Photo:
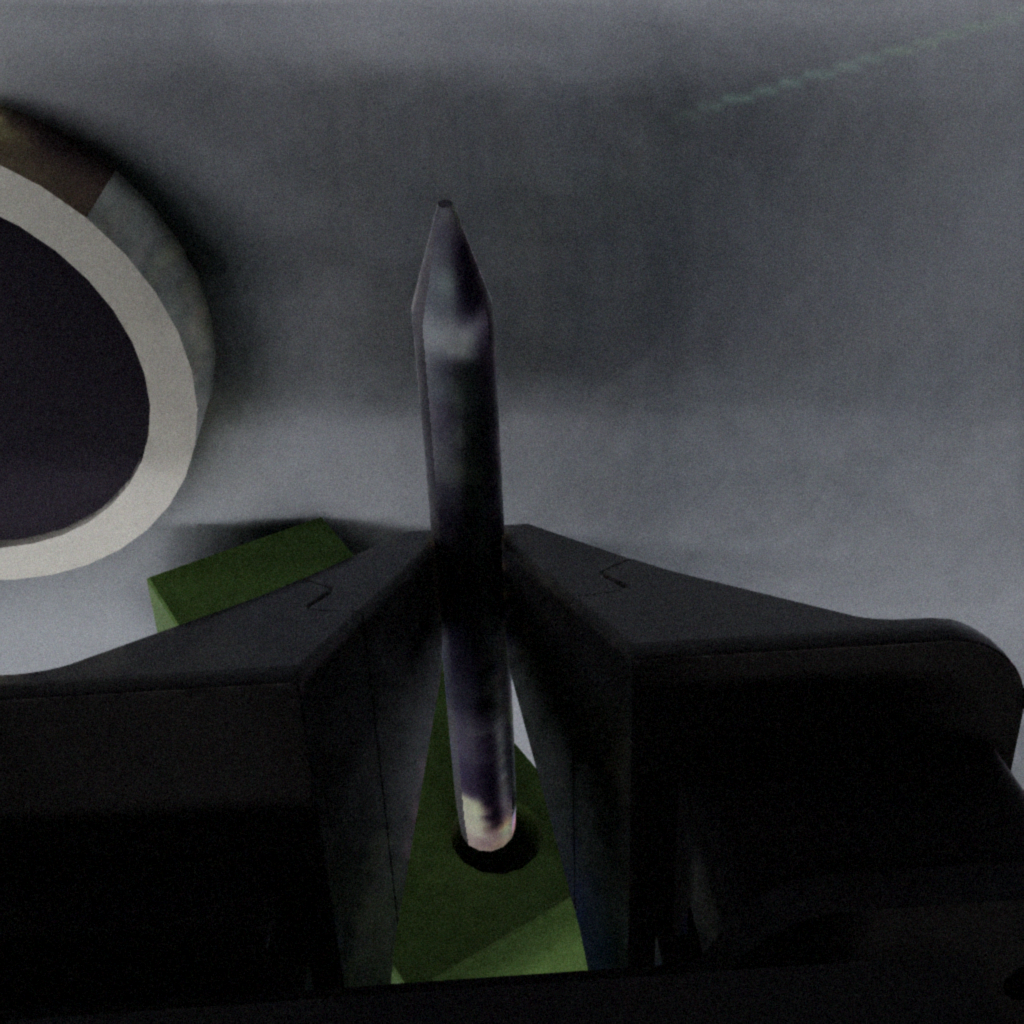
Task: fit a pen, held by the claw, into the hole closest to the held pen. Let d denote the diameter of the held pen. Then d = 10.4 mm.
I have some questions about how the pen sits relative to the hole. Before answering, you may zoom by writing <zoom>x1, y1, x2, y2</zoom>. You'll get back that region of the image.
<zoom>300, 680, 590, 970</zoom>
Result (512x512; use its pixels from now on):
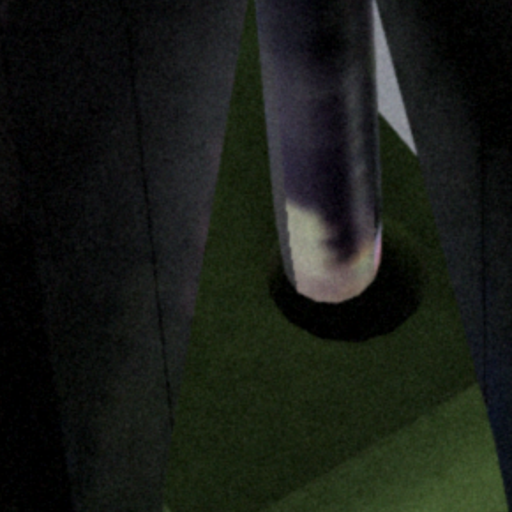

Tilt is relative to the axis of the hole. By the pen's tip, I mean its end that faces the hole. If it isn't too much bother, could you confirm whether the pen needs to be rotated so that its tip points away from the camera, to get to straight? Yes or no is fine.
No

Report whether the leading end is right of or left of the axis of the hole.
left

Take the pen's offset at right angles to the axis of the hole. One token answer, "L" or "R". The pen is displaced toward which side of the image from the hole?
L
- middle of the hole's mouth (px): (347, 271)
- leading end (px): (331, 264)
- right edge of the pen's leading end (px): (380, 265)
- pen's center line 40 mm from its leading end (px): (315, 25)
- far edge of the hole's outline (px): (350, 204)
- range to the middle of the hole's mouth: 20.4 cm

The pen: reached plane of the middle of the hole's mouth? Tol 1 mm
yes
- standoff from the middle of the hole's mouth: 1 mm
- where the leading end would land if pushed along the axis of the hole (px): (331, 267)
